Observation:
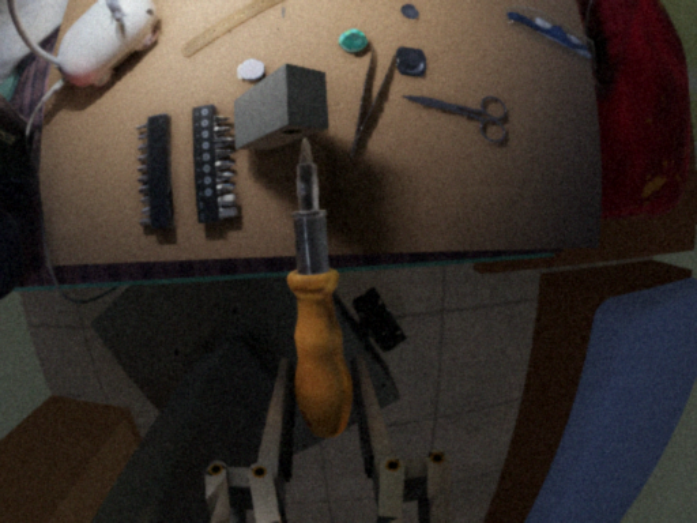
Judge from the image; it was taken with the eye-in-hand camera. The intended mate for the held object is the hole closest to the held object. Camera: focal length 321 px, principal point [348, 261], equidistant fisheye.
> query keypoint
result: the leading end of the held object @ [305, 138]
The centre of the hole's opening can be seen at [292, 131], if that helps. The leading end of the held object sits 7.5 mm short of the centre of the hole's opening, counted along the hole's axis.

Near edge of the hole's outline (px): [292, 129]
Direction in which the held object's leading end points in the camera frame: [-0.05, -0.98, -0.20]
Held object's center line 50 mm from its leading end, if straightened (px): [311, 233]
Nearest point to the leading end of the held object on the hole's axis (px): [293, 144]
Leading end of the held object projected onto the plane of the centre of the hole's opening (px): [304, 124]
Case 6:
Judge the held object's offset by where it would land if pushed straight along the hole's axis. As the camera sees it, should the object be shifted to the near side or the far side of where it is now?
the far side
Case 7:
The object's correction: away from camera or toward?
Away from the camera.
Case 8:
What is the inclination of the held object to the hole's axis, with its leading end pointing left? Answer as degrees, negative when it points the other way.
-0.7
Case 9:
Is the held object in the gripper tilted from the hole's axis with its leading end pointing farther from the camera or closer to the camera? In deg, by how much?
Closer, 1.2°
